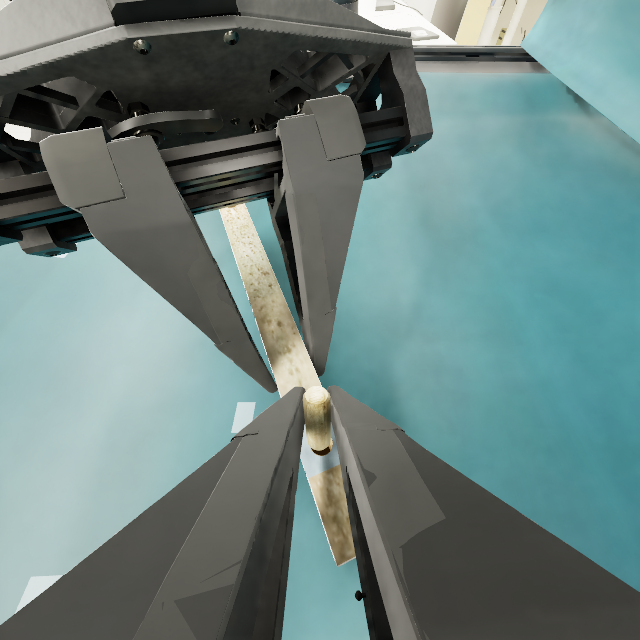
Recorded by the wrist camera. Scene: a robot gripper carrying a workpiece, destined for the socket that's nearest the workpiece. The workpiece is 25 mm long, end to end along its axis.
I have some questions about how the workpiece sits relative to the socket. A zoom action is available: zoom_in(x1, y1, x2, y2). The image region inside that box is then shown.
zoom_in(280, 370, 380, 470)
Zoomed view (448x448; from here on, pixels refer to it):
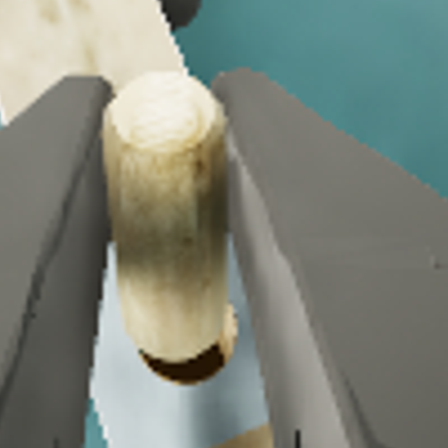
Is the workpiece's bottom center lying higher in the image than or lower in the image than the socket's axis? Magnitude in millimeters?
0.4 mm lower
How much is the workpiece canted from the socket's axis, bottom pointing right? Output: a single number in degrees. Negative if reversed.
1
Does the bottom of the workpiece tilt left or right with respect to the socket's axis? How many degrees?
1° right
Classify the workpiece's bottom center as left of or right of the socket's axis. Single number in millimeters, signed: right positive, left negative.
-0.8
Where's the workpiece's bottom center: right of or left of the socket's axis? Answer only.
Left
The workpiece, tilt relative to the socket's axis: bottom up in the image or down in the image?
Down
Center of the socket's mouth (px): [185, 328]
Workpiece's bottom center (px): [174, 319]
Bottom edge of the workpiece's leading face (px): [173, 371]
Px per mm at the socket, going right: 12.8
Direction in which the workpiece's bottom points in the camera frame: [0.03, 0.79, 0.61]
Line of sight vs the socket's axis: 12°
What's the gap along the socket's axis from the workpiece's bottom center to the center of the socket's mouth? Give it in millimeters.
Can't tell exactly from nearly end-on: probably 0 to 9 mm. A side view would help.
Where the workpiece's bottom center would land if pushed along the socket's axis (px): [174, 333]
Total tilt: 17°
